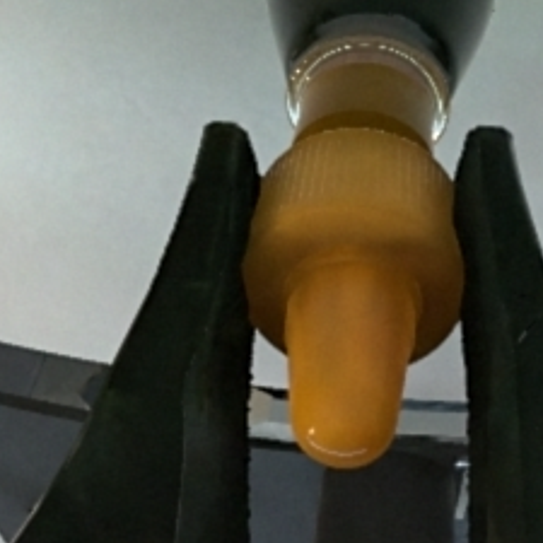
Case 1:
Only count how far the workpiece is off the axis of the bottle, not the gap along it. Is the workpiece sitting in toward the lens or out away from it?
in

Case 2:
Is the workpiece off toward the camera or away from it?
toward

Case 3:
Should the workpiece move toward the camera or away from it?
away

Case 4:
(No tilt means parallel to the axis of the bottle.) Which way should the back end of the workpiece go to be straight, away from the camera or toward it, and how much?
Away from the camera, 9.5 degrees.

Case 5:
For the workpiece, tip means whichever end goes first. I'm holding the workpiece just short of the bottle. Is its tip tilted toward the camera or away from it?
Away from the camera.
